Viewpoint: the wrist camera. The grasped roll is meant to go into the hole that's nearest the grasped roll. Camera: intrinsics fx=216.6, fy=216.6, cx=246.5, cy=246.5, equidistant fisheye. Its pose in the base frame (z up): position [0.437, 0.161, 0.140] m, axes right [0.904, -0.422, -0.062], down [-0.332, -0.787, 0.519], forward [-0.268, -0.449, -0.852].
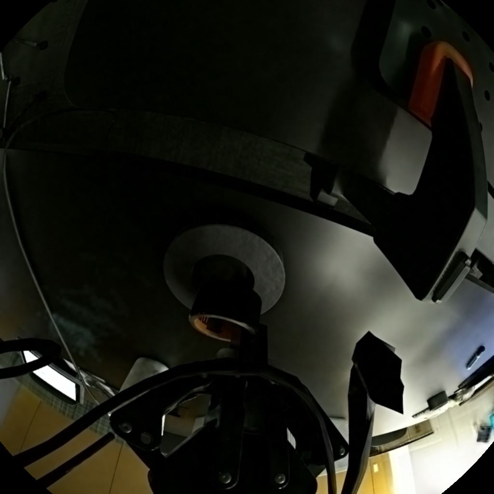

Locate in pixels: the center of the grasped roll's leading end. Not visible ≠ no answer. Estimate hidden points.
(229, 297)
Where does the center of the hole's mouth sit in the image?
(221, 281)
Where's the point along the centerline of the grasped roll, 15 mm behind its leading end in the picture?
(224, 316)
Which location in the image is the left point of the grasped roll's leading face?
(198, 289)
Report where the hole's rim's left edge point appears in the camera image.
(190, 274)
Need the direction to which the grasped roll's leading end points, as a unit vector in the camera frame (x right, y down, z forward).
[0.18, -0.71, 0.68]
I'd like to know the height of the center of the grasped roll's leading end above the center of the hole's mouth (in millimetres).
9.3
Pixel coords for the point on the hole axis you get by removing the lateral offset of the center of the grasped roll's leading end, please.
(219, 290)
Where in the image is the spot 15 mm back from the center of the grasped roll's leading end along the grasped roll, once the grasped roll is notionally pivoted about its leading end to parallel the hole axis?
(227, 313)
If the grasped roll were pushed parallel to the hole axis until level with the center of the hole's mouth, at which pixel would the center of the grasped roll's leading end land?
(231, 289)
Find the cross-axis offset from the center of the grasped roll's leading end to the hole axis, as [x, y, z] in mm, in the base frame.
[-2.8, 9.5, 0.0]
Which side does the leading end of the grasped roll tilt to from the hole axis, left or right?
right
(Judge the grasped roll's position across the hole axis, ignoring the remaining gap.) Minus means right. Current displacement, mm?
-7.9 mm
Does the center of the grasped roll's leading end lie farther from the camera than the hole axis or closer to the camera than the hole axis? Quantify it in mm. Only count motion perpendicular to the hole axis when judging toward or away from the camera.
5.9 mm farther
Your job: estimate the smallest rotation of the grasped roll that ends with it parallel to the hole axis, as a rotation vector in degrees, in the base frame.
[-11, 13, 0]
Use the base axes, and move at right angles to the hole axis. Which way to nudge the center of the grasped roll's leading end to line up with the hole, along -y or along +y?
+y
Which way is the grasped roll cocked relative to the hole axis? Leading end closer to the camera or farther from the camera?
closer
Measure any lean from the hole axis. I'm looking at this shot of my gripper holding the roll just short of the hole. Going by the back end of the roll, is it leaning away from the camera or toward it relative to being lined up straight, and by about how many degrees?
Away from the camera, 16.0°
